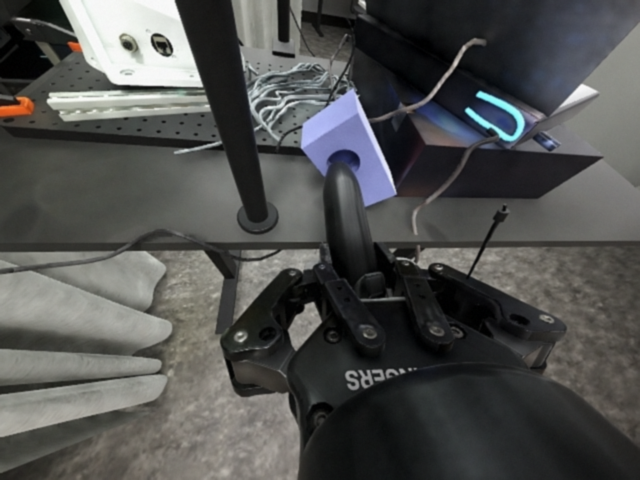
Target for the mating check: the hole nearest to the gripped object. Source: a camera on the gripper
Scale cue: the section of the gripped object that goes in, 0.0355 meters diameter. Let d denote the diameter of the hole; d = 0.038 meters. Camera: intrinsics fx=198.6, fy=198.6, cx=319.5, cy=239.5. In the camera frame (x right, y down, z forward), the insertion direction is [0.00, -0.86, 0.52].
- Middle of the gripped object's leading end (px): (338, 169)
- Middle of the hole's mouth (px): (343, 164)
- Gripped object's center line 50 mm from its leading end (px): (343, 205)
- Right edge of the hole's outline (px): (360, 162)
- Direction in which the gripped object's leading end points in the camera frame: [-0.06, -0.86, 0.50]
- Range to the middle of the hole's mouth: 23.9 cm
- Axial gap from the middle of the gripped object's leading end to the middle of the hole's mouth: 8 mm
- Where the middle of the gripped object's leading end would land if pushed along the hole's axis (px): (337, 165)
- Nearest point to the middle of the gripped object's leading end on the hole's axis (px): (343, 169)

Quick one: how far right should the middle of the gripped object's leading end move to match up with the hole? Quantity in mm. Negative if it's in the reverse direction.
6

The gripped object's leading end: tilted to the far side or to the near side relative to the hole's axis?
Near side

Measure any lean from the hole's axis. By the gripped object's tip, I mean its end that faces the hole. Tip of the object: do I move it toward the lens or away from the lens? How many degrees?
Away from the lens, 2°
